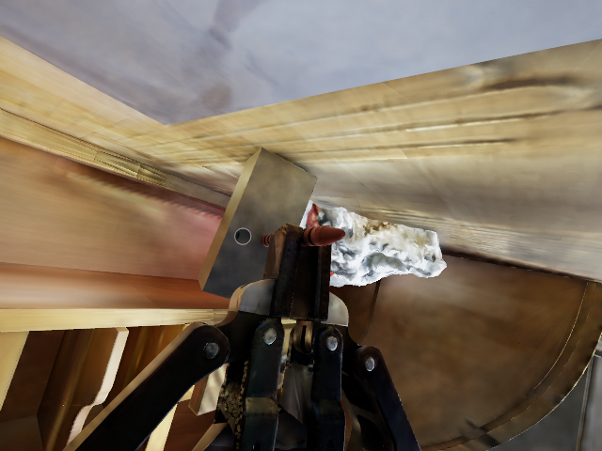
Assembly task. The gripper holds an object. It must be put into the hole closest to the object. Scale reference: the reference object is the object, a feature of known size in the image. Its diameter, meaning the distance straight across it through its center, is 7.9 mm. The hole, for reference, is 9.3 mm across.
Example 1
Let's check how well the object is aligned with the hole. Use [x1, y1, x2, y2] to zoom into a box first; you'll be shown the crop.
[210, 200, 320, 310]
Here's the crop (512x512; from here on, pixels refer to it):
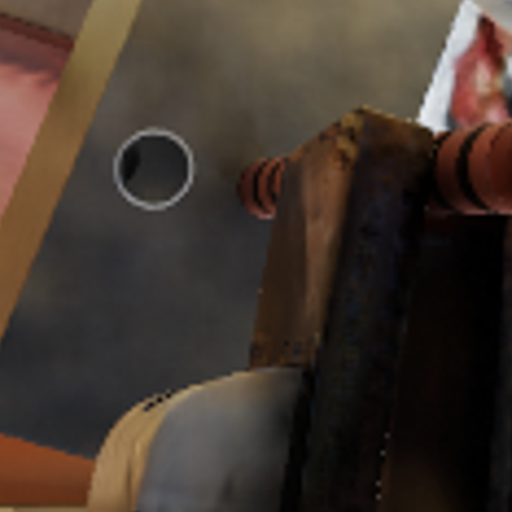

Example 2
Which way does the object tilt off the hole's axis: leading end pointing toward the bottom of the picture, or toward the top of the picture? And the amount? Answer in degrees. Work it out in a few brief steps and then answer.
Leading end at x=263, y=189
50 mm back along its center line: x=416, y=175
If it were straight, that would be at x=414, y=223
The difference has a component of 47.2 px toward the top of the picture
At about 10.17 px/mm, that's 47.2 / 10.17 = 4.6 mm
Its rear end leans asin(4.6 / 50) = 5° that way, so its leading end points toward the bottom of the picture
Final answer: 5° down

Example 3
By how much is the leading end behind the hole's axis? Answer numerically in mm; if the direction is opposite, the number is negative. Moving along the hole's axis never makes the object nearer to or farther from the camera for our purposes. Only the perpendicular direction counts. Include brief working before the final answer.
Leading end at x=263, y=189, hole at x=154, y=168
Gap along the axis ≈ 1.2 mm
Pushed straight in, it lands at x=260, y=188
Its miss has a component of 107.9 px away from the viewer
Scale that way ≈ 7.34 px/mm
Offset = 107.9 / 7.34 = 14.7 mm
Final answer: +14.7

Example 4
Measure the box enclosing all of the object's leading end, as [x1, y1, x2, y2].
[236, 161, 289, 217]

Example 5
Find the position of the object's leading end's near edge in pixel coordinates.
x=237, y=183

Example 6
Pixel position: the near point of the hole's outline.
x=119, y=160

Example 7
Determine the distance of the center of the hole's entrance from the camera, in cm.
16.8 cm

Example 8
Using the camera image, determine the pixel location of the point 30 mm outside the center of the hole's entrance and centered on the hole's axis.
x=214, y=183
